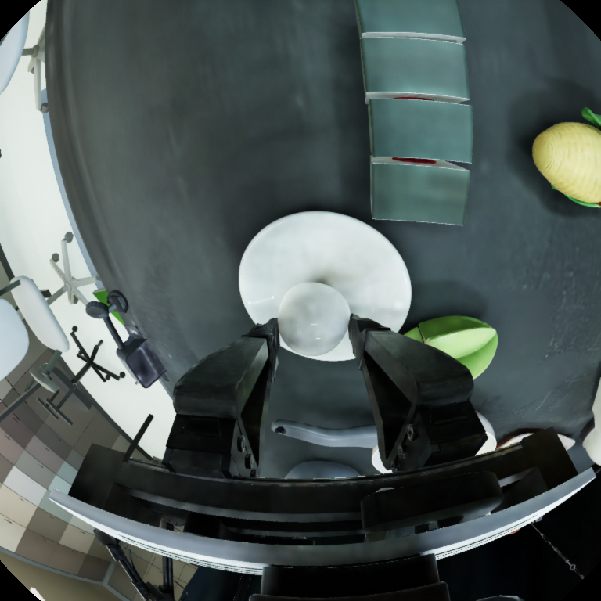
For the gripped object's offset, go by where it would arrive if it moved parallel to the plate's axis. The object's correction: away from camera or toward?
Toward the camera.
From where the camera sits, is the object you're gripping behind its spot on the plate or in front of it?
Behind
